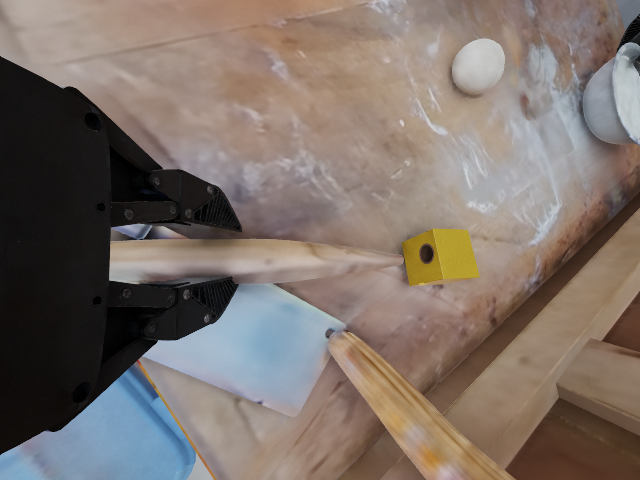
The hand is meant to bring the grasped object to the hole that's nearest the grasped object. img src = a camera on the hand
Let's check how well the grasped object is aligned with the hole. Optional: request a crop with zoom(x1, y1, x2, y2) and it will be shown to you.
zoom(340, 210, 440, 310)
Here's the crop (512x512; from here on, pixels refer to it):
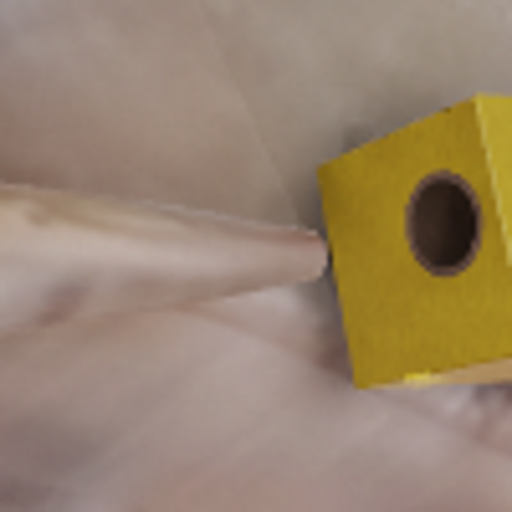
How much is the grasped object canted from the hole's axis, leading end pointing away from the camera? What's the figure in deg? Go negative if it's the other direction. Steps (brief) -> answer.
If it were straight, the grasped object would be seen about 52° from end-on
It's seen about 51° from end-on
Its tail end leans 52 - 51 = 1° nearer to the camera, so its leading end points further from the camera
Answer: 1
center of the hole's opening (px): (443, 223)
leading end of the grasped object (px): (319, 255)
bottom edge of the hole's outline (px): (444, 268)
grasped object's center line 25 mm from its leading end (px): (199, 256)
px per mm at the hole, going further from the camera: 4.0
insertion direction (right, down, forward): [0.93, 0.01, 0.37]
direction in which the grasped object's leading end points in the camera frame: [0.93, 0.02, 0.37]
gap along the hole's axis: 26.0 mm
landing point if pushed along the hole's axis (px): (436, 253)
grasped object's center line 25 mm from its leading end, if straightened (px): (199, 257)
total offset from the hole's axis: 5.7 mm
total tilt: 0 deg
